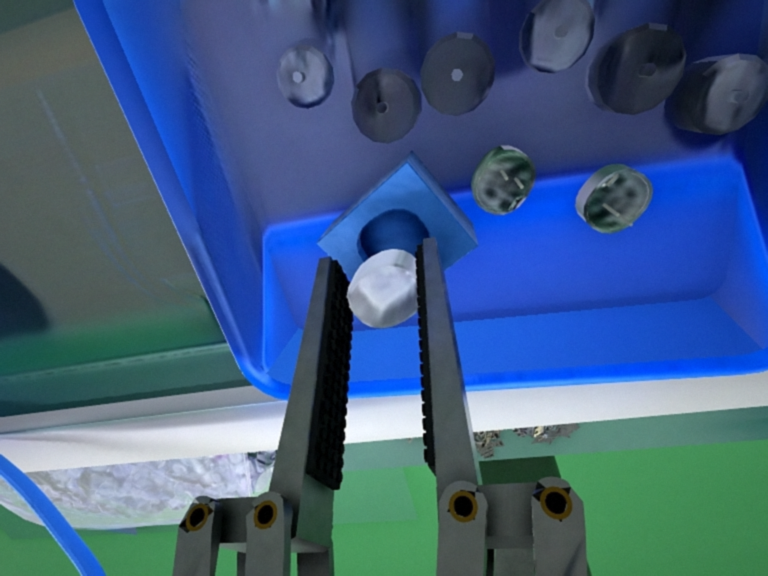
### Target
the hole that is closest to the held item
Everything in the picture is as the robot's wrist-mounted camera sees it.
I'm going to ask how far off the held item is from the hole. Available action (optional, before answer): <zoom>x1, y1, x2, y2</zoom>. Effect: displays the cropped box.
<zoom>320, 160, 490, 330</zoom>
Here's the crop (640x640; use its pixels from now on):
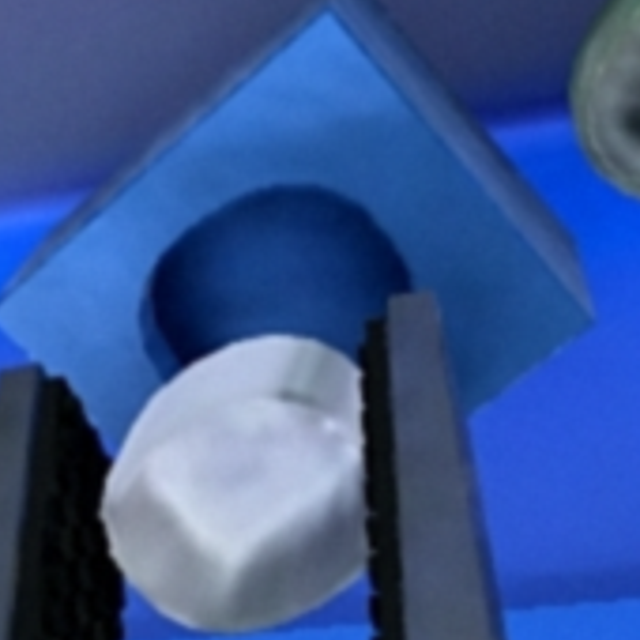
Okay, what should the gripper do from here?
Move the held item 2.8 mm to the left and 9.7 mm toward the viewer. Then slide it straight in.
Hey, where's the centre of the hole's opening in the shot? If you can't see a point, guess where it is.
(274, 313)
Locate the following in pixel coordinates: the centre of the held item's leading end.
(262, 453)
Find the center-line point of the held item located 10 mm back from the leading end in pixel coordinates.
(249, 496)
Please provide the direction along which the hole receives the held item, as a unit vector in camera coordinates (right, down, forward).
[0.12, -0.43, 0.90]
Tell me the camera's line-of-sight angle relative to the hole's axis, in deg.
20°
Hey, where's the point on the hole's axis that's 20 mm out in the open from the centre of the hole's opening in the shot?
(253, 381)
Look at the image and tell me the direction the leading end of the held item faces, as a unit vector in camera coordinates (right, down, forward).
[0.13, -0.43, 0.89]
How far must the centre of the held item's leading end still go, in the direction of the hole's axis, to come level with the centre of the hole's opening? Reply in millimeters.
14.7 mm
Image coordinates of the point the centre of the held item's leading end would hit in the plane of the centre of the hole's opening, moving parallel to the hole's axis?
(276, 399)
